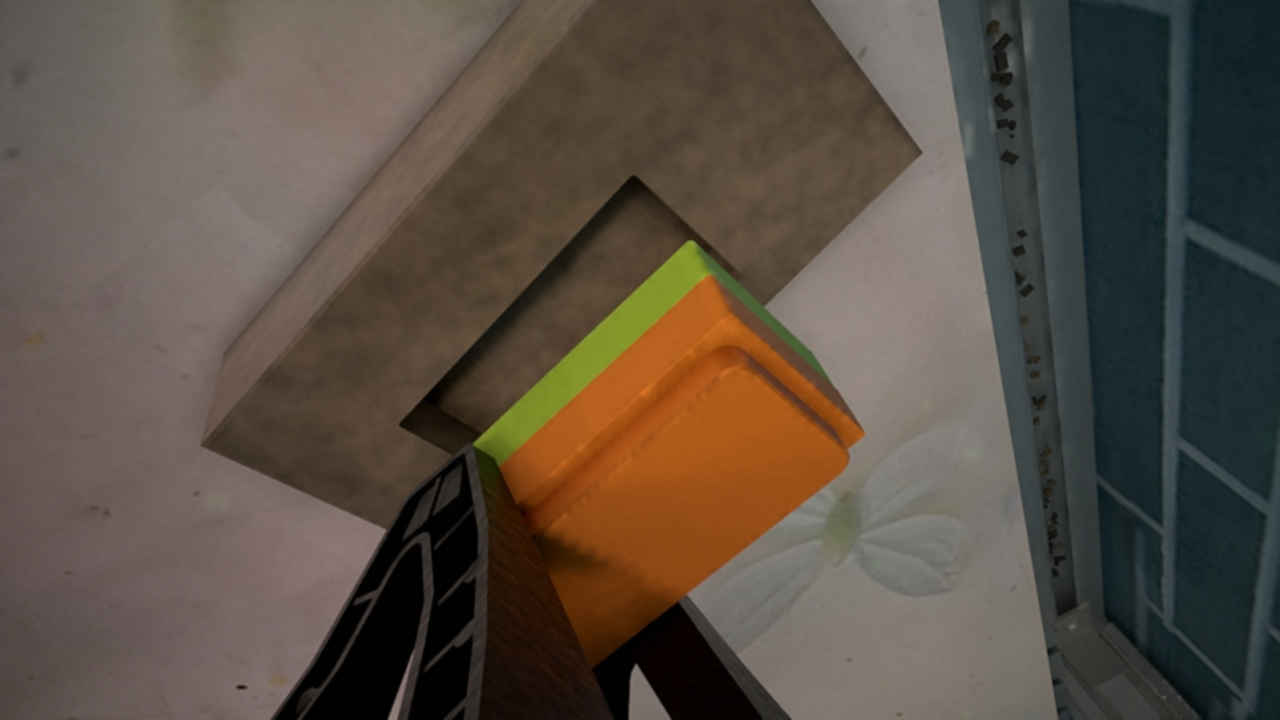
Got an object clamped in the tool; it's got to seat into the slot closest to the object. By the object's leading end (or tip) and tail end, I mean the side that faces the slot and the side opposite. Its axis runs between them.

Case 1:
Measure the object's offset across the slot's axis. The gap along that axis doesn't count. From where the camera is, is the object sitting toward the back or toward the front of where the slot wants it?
front
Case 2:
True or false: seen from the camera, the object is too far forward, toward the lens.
True
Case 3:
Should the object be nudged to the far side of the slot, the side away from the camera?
Yes
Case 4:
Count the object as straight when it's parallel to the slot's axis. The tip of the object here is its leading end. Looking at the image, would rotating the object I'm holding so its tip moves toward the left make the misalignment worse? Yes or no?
No
